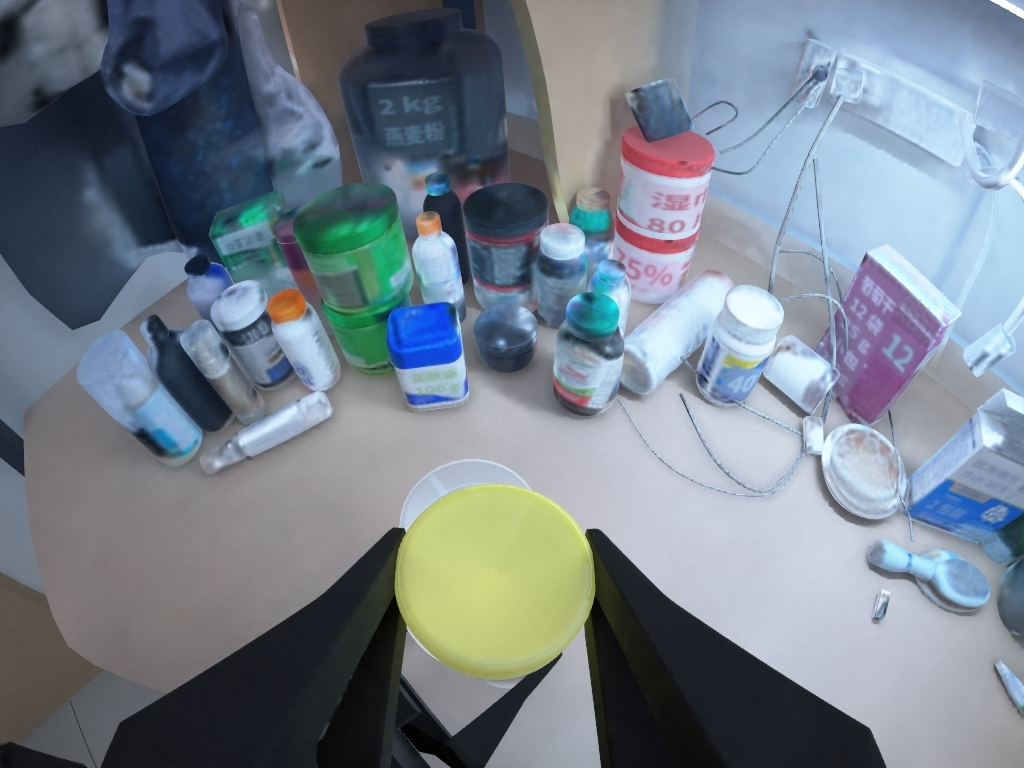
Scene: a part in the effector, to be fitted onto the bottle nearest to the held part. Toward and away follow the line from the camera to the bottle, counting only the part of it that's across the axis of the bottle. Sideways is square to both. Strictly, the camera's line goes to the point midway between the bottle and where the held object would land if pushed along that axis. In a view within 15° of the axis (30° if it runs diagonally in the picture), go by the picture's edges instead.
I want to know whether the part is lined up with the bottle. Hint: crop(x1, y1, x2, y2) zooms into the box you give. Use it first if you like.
crop(220, 218, 770, 768)
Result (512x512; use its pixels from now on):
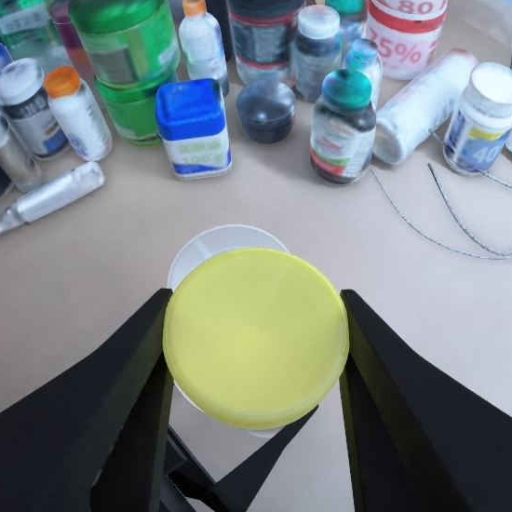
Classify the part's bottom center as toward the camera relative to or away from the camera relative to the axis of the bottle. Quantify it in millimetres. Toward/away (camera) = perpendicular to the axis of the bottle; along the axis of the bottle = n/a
toward, 22 mm
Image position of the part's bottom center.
[256, 348]
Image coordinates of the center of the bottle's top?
[231, 281]
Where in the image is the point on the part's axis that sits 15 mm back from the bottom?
[255, 331]
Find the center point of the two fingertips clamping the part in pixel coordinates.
[256, 308]
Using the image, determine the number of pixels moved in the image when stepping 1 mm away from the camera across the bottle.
3.3
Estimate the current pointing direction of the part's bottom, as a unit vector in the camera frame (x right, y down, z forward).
[-0.03, 0.64, 0.77]
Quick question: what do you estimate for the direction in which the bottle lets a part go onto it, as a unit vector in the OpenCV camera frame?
[0.06, 0.61, 0.79]
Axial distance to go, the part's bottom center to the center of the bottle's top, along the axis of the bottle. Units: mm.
4 mm
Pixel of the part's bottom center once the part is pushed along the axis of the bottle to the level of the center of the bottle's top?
[257, 352]
